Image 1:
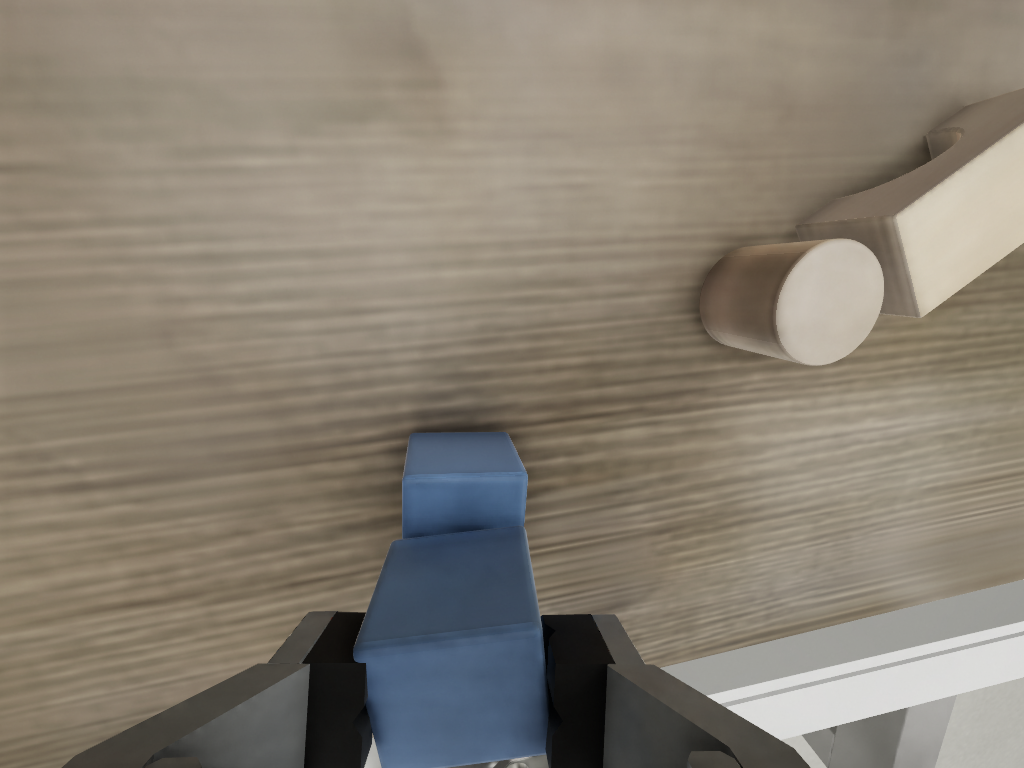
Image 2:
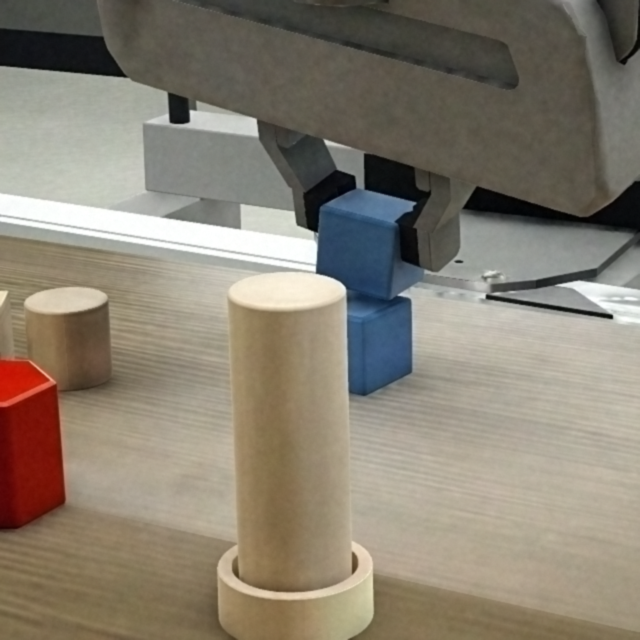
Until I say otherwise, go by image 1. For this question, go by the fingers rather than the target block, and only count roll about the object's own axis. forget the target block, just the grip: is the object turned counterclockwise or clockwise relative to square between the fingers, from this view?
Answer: counterclockwise
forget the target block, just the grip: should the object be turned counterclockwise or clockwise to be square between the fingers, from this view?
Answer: clockwise
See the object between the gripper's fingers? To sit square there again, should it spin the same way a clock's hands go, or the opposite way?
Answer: It should spin the same way as a clock's hands, by 9°.
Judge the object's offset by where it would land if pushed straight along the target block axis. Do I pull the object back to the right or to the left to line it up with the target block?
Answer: right
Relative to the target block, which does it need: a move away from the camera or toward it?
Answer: toward
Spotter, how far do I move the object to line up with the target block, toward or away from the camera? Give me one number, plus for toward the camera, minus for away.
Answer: +9.2 mm
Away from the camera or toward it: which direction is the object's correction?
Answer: Toward the camera.
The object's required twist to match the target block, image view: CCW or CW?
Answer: CW
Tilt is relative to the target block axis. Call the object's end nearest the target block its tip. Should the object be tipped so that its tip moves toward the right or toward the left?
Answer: Its tip should move toward the left.
